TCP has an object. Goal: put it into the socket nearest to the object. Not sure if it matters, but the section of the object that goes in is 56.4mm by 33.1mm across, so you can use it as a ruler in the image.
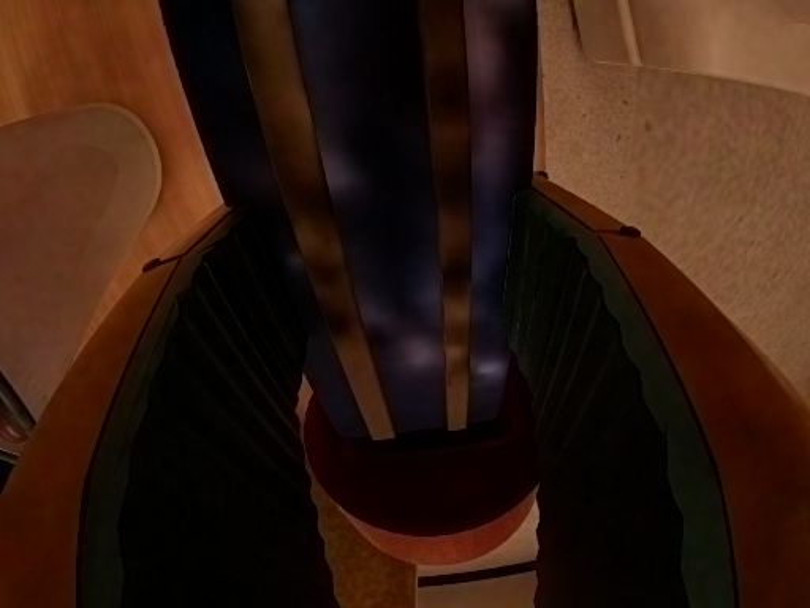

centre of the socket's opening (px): [429, 407]
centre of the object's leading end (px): [415, 396]
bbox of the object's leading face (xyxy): [339, 350, 500, 444]
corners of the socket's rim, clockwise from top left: [355, 380], [496, 362], [515, 436], [352, 455]
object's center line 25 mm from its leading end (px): [408, 353]
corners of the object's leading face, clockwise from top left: [341, 369], [482, 350], [500, 424], [339, 444]
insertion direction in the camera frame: [0.13, 0.75, 0.65]
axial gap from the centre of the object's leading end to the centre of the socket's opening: 9 mm
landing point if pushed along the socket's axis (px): [418, 410]

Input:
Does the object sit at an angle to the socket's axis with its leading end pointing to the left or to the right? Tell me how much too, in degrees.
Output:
1 degree left

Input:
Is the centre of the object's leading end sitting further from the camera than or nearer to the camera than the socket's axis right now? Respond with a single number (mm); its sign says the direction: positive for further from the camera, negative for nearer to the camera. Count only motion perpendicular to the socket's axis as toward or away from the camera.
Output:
0

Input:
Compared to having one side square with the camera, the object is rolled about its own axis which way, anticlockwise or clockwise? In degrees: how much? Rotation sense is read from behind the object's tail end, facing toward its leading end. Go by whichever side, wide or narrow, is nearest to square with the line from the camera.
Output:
3 degrees clockwise

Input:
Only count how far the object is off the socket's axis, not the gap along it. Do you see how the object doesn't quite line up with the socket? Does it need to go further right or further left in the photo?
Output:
It needs to go further right.

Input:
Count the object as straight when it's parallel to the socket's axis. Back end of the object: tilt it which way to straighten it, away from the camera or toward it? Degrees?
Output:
Away from the camera, 4°

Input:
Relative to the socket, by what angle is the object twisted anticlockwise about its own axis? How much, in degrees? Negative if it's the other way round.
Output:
+1

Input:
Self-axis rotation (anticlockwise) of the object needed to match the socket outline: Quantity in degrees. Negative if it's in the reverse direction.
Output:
-1
